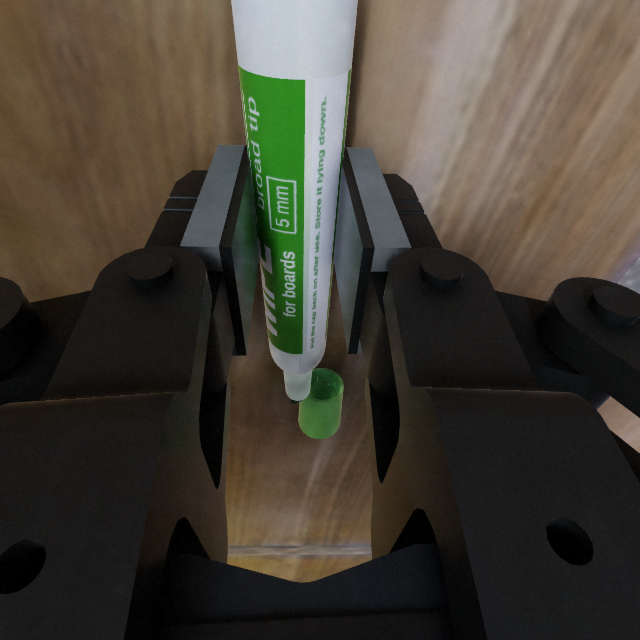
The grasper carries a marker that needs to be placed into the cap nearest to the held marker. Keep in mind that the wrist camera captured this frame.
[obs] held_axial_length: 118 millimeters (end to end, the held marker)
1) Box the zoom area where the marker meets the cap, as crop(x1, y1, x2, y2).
crop(190, 330, 360, 500)
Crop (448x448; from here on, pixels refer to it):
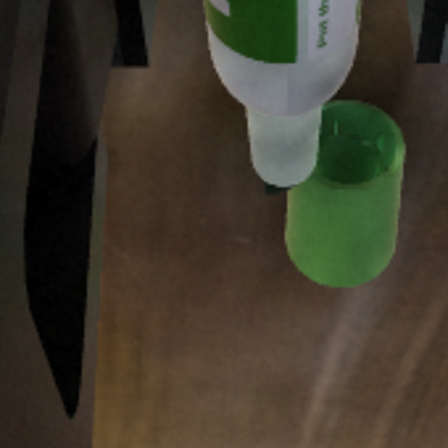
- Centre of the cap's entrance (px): [348, 143]
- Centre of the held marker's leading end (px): [277, 190]
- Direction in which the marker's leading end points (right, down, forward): [-0.04, 0.69, 0.72]
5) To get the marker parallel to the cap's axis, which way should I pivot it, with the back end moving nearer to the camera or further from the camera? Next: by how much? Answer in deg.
Further, 2.7 degrees
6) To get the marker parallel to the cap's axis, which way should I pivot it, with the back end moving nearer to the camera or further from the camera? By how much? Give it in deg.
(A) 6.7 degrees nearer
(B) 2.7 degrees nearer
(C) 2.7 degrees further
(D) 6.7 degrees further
C
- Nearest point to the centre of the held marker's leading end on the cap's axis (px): [349, 134]
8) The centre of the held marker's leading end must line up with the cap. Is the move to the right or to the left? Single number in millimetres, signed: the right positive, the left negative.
9.1
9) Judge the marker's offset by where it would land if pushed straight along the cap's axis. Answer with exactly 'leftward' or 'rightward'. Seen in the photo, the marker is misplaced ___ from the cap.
leftward
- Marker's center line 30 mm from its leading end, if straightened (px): [277, 32]
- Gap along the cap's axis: 2.0 mm
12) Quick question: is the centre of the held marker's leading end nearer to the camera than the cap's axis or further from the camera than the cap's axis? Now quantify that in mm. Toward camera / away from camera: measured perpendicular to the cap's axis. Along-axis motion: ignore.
Nearer, 9.5 mm
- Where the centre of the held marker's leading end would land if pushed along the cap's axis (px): [277, 199]
